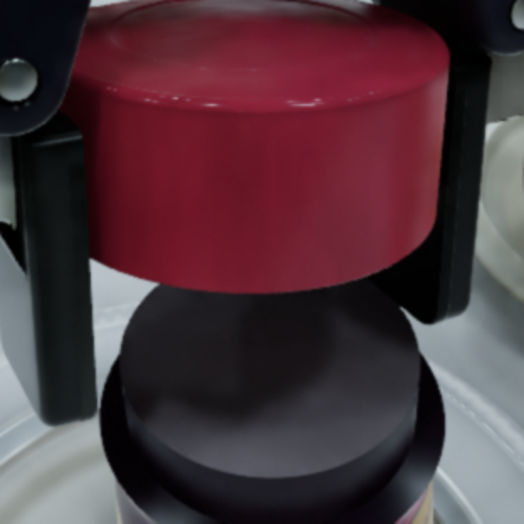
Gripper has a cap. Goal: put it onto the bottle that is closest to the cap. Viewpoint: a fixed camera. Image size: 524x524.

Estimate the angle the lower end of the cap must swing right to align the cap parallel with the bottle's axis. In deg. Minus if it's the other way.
4
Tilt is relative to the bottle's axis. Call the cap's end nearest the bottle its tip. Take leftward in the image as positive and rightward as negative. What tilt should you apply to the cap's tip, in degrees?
-4°
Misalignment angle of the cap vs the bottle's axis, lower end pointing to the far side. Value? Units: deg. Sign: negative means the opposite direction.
-14
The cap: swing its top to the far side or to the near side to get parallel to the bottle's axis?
near side
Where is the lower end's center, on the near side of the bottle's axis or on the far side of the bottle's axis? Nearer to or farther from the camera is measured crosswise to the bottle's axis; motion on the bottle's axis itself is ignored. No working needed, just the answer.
far side
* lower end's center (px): [237, 194]
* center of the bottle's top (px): [267, 348]
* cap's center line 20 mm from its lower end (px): [240, 46]
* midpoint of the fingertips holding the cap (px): [236, 348]
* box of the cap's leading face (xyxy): [44, 125, 434, 294]
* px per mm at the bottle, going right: 7.1
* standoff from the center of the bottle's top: 25.7 mm
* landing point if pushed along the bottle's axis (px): [244, 333]
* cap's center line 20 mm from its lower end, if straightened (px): [230, 62]
